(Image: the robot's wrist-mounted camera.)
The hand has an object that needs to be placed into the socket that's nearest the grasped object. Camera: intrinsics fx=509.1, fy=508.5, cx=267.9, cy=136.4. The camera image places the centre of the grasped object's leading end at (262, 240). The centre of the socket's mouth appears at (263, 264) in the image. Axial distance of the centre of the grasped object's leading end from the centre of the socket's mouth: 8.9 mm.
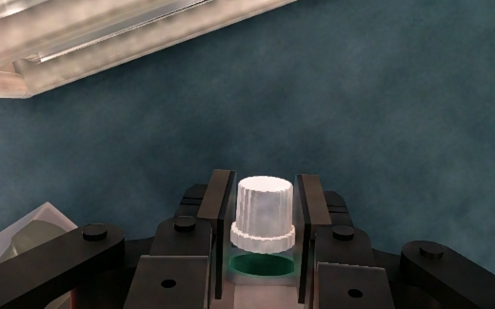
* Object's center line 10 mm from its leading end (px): (264, 208)
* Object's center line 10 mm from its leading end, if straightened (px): (265, 206)
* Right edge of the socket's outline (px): (297, 266)
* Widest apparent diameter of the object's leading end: 66 px
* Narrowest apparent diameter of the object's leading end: 27 px
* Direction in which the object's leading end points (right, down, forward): [-0.05, 0.98, 0.20]
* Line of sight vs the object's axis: 67°
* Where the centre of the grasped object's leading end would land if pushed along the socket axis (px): (260, 269)

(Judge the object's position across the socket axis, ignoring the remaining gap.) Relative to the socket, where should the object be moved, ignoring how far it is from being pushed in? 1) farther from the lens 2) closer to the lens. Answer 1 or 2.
1

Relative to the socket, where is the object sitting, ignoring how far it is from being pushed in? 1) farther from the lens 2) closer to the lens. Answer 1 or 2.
2

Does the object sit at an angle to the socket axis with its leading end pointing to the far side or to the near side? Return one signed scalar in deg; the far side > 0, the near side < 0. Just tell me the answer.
8
